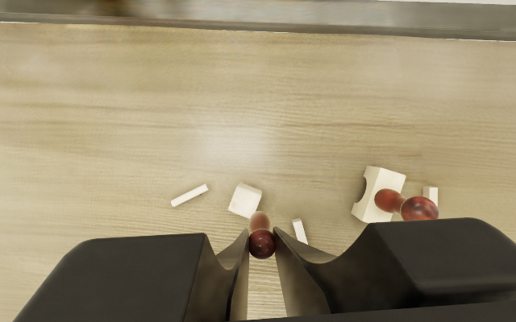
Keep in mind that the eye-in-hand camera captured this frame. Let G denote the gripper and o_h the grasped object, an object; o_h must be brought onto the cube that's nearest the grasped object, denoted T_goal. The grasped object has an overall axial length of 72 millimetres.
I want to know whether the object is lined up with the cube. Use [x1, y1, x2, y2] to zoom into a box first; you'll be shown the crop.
[190, 160, 310, 280]
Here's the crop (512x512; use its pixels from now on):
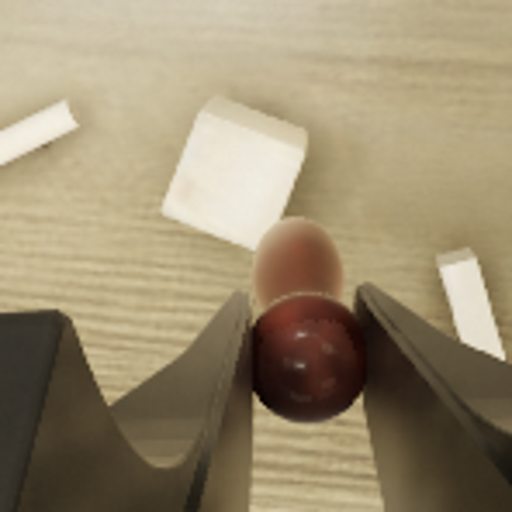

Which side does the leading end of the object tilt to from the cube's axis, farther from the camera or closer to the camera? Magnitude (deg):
6° farther

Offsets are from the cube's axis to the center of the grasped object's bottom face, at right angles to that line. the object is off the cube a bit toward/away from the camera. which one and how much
away, 5.3 mm

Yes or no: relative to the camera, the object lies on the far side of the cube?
Yes

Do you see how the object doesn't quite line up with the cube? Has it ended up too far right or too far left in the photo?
It's ended up too far right.

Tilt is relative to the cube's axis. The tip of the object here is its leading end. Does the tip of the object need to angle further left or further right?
Further right

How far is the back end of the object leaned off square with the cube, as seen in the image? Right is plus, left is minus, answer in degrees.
2°
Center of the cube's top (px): (232, 184)
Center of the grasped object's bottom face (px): (295, 256)
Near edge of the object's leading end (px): (303, 216)
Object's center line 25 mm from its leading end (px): (300, 287)
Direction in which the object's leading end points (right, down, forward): [-0.03, 0.05, 1.00]
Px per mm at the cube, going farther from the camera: 3.8
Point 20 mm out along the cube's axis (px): (224, 206)

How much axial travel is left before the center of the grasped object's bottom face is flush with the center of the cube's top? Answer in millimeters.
Can't tell exactly from this far: about 15 to 38 mm. A closer look would help.
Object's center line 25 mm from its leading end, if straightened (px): (293, 300)
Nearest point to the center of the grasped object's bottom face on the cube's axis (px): (220, 217)
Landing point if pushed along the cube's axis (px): (298, 218)
